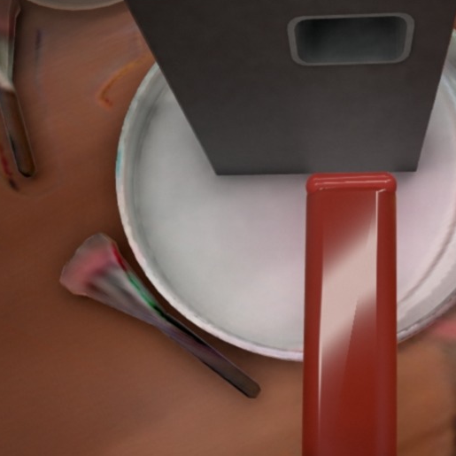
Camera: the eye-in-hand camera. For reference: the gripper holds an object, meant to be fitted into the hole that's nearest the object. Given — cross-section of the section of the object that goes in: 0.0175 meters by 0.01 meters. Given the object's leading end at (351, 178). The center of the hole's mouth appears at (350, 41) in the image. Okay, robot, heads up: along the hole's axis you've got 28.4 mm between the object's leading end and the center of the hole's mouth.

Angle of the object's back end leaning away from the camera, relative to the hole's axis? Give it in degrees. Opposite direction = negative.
3

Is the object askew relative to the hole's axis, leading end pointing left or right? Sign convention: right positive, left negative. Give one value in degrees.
1

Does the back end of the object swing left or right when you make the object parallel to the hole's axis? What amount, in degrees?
1 degree right

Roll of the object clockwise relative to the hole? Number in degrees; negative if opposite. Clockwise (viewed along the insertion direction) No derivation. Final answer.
-1

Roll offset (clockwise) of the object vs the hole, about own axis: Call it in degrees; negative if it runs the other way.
-1

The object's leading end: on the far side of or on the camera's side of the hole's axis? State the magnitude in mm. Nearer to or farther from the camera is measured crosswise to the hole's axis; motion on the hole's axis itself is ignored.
2.4 mm to the far side

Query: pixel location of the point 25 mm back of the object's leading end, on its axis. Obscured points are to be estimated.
(350, 304)

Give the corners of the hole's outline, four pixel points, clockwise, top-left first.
(292, 19), (408, 15), (402, 60), (298, 63)

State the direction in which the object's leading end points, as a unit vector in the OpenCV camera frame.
[0.02, -0.99, 0.14]

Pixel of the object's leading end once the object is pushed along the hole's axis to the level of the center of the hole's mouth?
(350, 48)

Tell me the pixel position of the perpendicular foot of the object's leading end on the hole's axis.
(351, 173)

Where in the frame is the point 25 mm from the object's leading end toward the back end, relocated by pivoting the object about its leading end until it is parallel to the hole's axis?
(352, 302)
